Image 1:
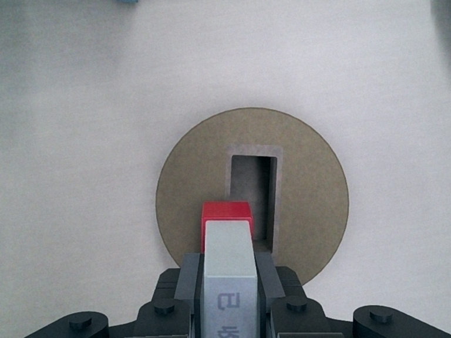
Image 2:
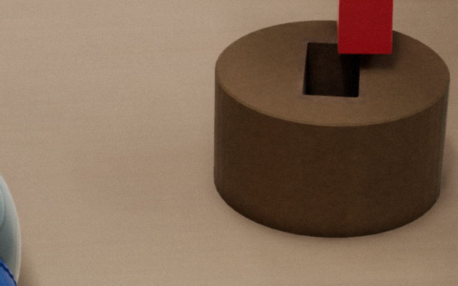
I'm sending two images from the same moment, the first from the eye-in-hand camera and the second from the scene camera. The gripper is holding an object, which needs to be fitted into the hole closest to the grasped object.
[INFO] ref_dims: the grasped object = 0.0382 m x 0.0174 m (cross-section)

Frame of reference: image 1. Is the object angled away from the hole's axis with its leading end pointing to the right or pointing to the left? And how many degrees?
1° left

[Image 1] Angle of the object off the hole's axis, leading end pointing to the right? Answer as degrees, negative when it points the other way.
-1

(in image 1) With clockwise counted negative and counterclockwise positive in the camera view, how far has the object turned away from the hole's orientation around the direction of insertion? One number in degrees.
+2°

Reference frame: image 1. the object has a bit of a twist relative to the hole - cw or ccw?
ccw

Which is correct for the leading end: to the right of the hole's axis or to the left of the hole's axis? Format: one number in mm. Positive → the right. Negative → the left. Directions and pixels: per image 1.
-10.4

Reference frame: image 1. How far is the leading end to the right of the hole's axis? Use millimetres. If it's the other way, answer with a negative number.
-10.4

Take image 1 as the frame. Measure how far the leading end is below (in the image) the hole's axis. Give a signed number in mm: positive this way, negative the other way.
16.9

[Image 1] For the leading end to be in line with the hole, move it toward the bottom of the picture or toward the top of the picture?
up

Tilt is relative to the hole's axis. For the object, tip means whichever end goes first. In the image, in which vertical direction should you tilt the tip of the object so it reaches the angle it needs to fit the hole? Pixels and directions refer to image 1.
Down
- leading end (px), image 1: (225, 249)
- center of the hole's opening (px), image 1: (252, 204)
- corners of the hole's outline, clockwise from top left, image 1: (231, 154), (277, 156), (272, 254), (227, 252)
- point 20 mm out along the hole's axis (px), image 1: (255, 211)
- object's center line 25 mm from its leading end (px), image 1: (227, 274)
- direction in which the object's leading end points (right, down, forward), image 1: [-0.02, -0.18, 0.98]
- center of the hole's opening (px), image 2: (332, 69)
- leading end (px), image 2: (363, 36)
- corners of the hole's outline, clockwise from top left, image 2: (307, 42), (361, 44), (358, 97), (302, 94)
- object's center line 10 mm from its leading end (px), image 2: (364, 7)
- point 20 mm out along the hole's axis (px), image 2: (334, 13)
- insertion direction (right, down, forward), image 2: [-0.01, 0.88, 0.48]
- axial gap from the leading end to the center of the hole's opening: 4.1 mm
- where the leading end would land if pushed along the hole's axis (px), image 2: (362, 47)
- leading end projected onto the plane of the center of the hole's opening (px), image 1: (225, 246)

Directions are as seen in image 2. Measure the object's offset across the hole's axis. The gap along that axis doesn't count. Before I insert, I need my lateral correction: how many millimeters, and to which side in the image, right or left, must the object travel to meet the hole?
9.7 mm, left

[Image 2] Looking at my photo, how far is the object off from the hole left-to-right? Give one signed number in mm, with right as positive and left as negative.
+9.7 mm
